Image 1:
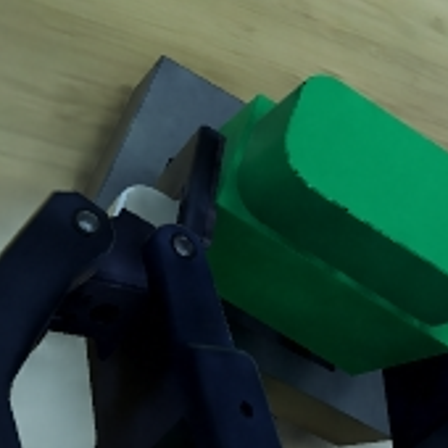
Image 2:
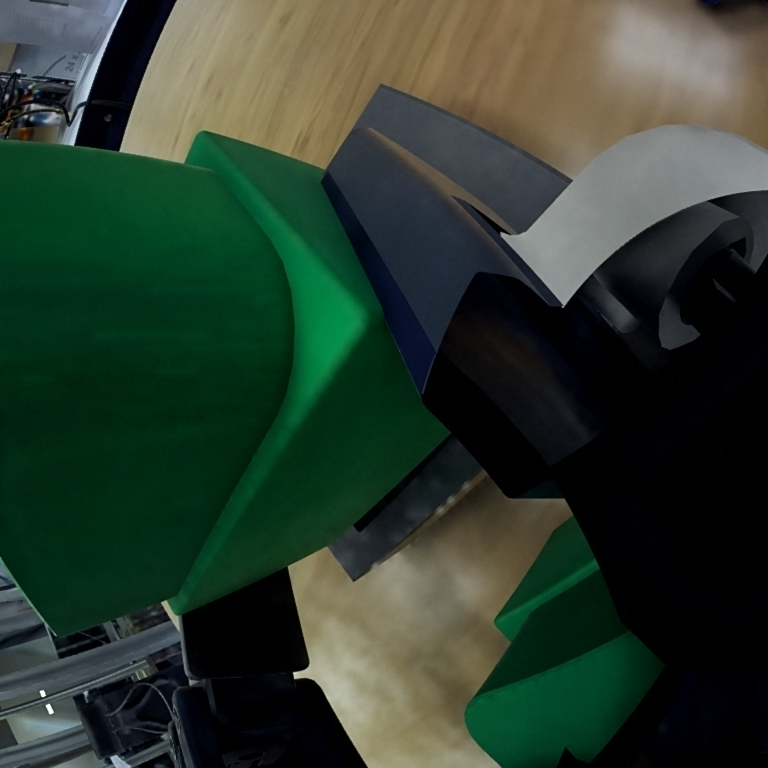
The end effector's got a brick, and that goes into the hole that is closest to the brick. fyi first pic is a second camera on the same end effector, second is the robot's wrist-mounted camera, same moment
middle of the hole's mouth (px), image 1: (249, 260)
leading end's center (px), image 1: (269, 259)
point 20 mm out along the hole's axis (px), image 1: (286, 240)
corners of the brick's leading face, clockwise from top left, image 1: (192, 150), (374, 264), (354, 377), (147, 253)
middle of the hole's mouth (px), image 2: (386, 390)
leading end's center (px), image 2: (362, 399)
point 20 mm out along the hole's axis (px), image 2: (313, 404)
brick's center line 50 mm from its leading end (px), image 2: (61, 455)
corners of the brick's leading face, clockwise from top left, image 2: (409, 203), (549, 331), (329, 545), (260, 435)
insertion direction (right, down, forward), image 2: [0.61, -0.10, 0.79]
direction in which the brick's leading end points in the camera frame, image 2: [0.61, -0.10, 0.79]
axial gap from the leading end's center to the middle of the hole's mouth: 10.2 mm
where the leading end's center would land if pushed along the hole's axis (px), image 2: (395, 392)
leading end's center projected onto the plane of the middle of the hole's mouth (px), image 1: (251, 269)
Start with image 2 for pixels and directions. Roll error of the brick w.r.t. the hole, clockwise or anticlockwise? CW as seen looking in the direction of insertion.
clockwise
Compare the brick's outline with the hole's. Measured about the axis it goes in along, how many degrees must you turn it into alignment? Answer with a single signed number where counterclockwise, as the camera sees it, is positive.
+3 degrees
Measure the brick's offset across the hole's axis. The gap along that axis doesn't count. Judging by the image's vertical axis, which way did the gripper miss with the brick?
Down
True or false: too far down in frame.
True
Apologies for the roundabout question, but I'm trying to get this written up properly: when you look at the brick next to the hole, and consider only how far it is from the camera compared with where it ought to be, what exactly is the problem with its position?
It's too close to the camera
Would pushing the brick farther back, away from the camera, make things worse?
No
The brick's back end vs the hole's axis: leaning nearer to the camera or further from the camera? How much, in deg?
0 deg
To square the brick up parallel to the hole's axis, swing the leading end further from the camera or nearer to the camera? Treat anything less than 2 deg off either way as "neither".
neither
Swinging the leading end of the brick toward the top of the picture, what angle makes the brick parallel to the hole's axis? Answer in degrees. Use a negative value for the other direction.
0
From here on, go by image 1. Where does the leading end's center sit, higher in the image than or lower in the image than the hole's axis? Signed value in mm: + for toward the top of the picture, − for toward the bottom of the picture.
-2.2
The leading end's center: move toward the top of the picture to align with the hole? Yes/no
yes
